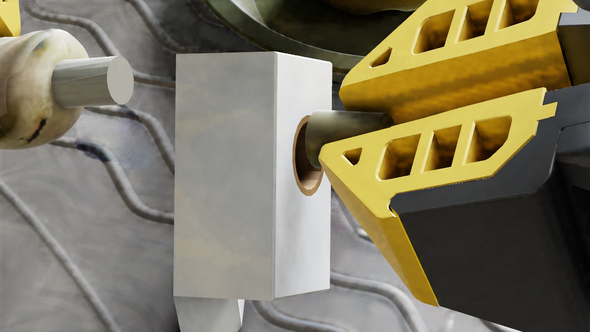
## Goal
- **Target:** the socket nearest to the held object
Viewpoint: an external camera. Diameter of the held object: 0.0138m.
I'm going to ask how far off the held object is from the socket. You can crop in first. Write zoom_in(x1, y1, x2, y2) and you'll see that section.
zoom_in(250, 70, 410, 230)
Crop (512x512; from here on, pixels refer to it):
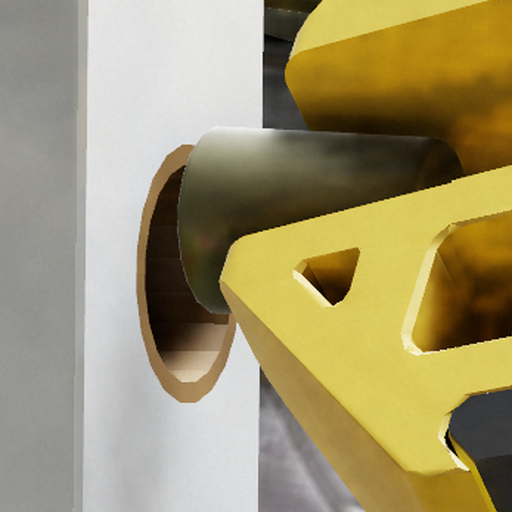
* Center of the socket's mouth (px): [189, 273]
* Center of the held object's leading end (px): [214, 220]
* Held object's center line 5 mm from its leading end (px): [276, 220]
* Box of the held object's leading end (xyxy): [175, 126, 251, 313]
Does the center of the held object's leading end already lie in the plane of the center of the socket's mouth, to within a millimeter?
No
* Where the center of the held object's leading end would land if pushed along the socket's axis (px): [162, 220]
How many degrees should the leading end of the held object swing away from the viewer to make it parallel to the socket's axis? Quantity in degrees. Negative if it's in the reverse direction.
-1
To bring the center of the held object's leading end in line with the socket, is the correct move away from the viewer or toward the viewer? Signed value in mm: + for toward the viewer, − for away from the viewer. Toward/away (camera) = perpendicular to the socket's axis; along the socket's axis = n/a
-5.0
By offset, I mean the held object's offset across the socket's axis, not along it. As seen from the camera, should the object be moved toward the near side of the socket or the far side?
far
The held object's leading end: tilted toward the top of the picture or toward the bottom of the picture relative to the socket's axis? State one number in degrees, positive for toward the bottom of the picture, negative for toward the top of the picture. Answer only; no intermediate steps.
-1
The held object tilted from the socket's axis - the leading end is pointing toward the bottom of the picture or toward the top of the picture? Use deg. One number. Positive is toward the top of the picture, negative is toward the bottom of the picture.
1
